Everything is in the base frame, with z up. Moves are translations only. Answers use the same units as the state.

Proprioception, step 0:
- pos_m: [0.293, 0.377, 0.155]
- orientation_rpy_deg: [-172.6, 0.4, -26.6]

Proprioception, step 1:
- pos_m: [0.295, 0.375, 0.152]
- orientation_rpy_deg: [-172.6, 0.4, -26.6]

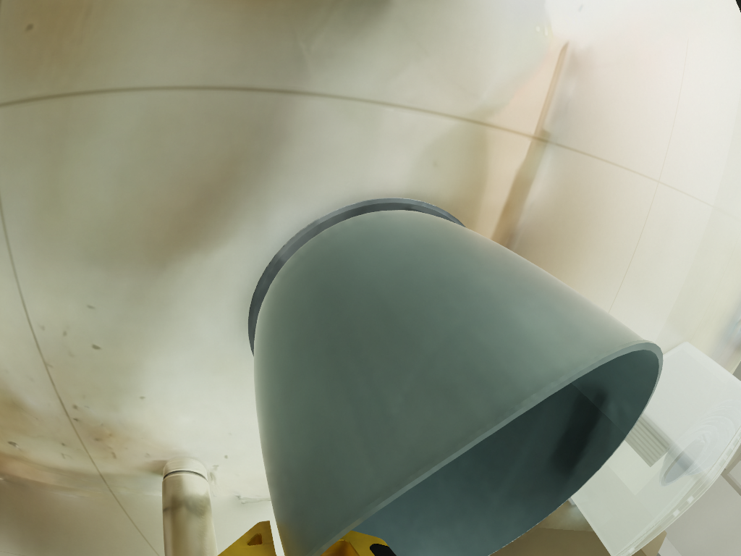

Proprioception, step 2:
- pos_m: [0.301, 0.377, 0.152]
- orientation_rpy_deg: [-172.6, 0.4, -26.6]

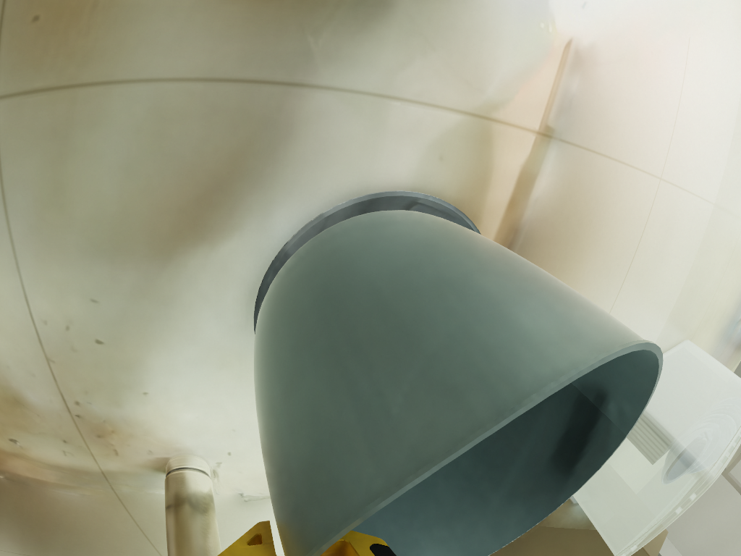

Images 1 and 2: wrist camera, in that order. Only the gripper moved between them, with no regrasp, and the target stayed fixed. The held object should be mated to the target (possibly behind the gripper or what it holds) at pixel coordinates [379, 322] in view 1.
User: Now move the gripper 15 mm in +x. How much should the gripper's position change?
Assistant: [0.015, 0.000, 0.000]
